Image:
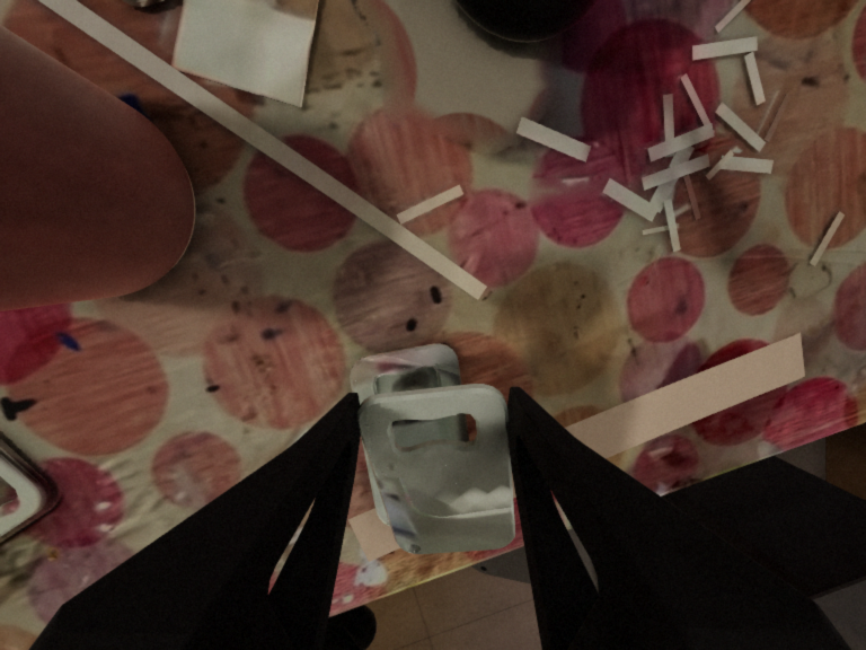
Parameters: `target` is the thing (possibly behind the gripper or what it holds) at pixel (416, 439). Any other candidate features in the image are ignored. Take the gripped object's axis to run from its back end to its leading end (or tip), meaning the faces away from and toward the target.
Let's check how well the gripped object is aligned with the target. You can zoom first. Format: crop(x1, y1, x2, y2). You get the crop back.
crop(190, 130, 690, 630)
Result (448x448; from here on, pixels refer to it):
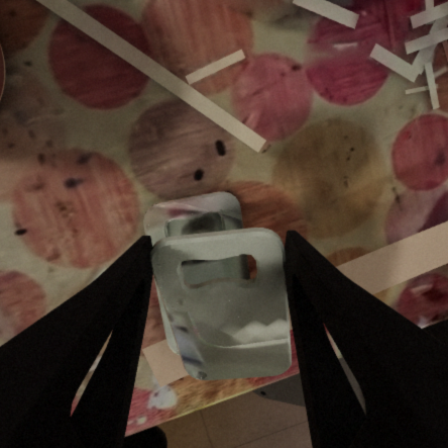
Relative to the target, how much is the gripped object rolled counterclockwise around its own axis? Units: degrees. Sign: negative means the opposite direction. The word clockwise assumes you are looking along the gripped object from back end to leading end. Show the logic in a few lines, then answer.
Across its leading end, its midline runs from (170, 315) to (287, 305)
Matched to the target, that would run from (170, 314) to (287, 306)
So it's rolled about 1° counterclockwise
=> +1
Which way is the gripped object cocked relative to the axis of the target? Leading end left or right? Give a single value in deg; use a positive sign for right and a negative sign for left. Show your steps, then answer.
Leading end at (227, 310)
10 mm back along its center line: (228, 332)
If it were straight, that would be at (232, 325)
The difference has a component of 5.9 px left
At about 2.6 px/mm, that's 5.9 / 2.6 = 2.3 mm
Its back end leans asin(2.3 / 10) = 13° that way, so its leading end points right
=> +13
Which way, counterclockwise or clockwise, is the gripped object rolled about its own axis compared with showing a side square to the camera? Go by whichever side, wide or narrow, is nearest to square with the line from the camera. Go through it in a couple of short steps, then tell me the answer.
Across its leading end, its midline runs from (170, 315) to (287, 305)
Square to the camera, that would run from (169, 310) to (287, 310)
So it's rolled about 7° counterclockwise
=> Counterclockwise
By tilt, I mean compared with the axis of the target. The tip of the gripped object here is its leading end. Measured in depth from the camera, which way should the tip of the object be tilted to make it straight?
Away from the camera
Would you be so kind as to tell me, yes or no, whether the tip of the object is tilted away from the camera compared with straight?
No
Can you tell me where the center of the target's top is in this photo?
(203, 277)
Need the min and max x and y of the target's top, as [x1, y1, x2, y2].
[145, 195, 257, 353]
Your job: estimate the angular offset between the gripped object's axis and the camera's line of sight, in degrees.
51°
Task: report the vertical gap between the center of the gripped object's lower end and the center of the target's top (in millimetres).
32.7 mm
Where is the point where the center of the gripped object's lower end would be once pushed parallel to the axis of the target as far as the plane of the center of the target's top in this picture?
(216, 273)
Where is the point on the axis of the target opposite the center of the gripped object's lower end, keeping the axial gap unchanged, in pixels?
(211, 316)
